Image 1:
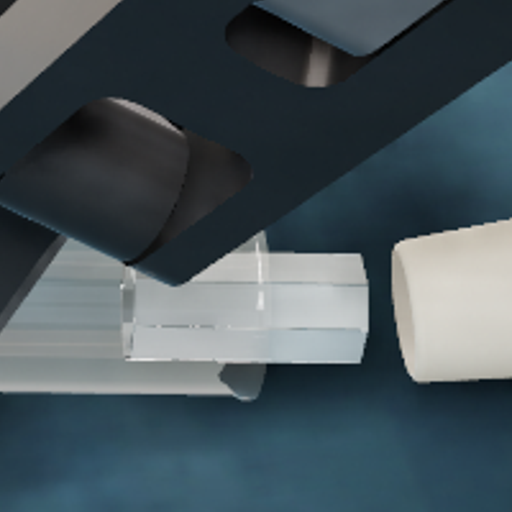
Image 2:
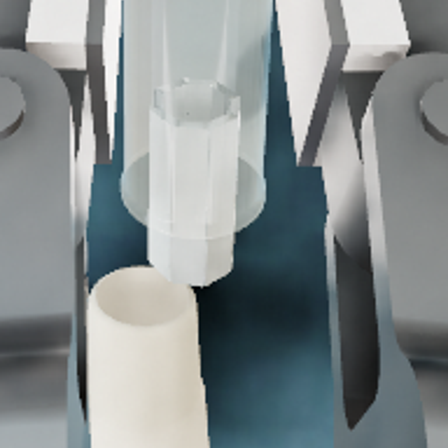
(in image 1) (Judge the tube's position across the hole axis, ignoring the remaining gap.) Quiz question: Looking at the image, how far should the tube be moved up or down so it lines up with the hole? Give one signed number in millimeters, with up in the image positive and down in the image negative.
-1.0 mm

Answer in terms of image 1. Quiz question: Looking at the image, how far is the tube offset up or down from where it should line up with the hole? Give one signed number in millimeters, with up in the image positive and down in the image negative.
+1.0 mm

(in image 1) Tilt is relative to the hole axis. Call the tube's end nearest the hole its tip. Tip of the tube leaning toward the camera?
No

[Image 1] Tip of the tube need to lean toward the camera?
Yes

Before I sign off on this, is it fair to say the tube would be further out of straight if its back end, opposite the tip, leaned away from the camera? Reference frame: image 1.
No

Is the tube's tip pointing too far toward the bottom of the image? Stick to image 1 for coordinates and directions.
Yes

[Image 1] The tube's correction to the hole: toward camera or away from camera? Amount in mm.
Toward camera, 7.7 mm.
